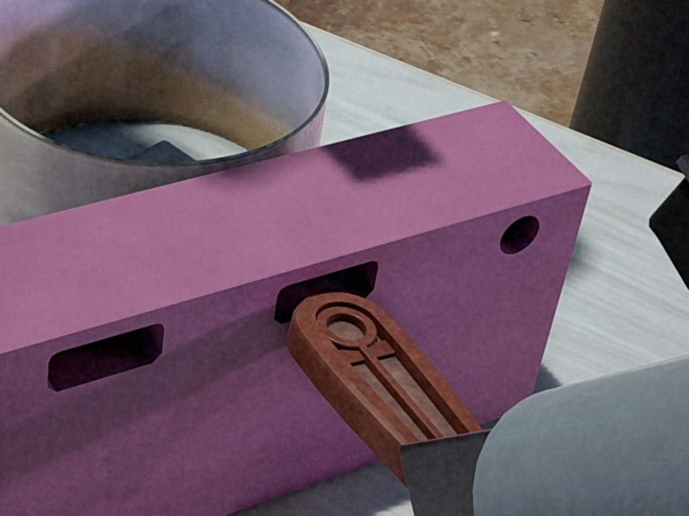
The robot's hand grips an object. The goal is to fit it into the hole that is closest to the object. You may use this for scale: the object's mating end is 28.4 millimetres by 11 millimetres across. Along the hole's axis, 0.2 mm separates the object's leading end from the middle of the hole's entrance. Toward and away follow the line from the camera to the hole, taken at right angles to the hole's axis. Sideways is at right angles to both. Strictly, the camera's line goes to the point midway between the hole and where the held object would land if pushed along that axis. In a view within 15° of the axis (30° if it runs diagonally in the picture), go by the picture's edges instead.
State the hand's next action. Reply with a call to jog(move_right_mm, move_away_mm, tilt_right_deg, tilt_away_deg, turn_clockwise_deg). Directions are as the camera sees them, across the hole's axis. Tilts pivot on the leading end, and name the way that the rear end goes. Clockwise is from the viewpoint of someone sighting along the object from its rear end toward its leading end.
jog(4.4, -0.7, 0, 0, -7)
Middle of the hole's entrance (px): x=326, y=292
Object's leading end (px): x=314, y=305
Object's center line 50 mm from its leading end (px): x=420, y=431
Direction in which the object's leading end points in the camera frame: [-0.52, -0.59, 0.61]
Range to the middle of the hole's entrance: 45.4 cm
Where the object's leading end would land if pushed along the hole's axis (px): x=314, y=304
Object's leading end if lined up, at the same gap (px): x=327, y=292
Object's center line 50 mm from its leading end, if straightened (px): x=419, y=432
